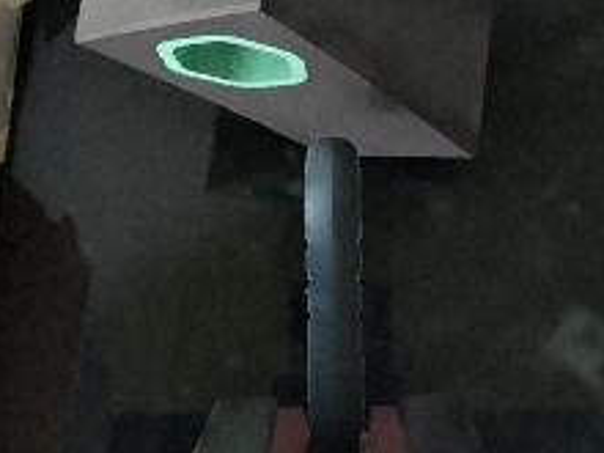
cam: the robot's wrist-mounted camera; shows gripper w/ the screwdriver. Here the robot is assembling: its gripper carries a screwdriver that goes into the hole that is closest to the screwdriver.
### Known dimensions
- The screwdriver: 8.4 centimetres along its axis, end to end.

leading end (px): (332,141)
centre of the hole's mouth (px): (232,63)
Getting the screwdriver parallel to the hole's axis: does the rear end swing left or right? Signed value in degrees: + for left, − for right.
+8
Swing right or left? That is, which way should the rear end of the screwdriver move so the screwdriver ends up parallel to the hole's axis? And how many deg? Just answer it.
left, 8°
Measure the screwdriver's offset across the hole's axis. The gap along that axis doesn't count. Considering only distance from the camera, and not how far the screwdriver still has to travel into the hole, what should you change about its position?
Move it closer to the camera
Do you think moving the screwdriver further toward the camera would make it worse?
No
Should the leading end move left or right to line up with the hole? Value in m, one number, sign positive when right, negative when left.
-0.0094
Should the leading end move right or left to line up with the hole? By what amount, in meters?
left, 0.0094 m
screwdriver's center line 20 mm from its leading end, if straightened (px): (302,365)
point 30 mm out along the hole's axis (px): (186,411)
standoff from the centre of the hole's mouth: 0.0052 m
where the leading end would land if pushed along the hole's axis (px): (339,86)
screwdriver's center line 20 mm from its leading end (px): (335,367)
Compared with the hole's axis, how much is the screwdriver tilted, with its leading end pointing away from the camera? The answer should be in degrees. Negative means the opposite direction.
+3
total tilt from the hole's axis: 8°
